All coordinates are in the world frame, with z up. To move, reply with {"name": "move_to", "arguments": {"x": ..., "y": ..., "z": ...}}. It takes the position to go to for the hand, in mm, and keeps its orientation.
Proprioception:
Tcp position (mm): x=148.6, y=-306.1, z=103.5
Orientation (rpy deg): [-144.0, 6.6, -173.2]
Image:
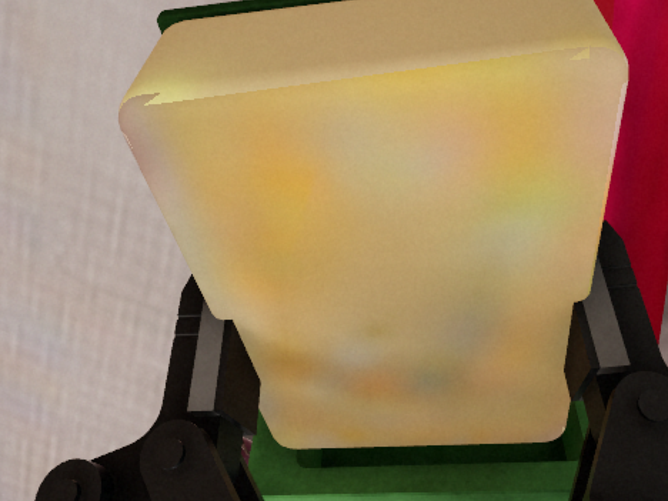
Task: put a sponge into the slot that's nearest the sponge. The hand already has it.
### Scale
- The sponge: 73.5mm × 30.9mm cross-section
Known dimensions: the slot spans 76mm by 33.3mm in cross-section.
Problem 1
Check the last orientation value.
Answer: [-144.0, 6.6, -173.2]
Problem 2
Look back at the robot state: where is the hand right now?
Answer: x=148.6, y=-306.1, z=103.5
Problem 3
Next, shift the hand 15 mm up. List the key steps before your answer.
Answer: Now at x=148.6, y=-306.1, z=103.5
Move by x=0.0, y=0.0, z=15.0
x: 148.6 + 0.0 = 148.6
y: -306.1 + 0.0 = -306.1
z: 103.5 + 15.0 = 118.5
=> {"name": "move_to", "arguments": {"x": 148.6, "y": -306.1, "z": 118.5}}
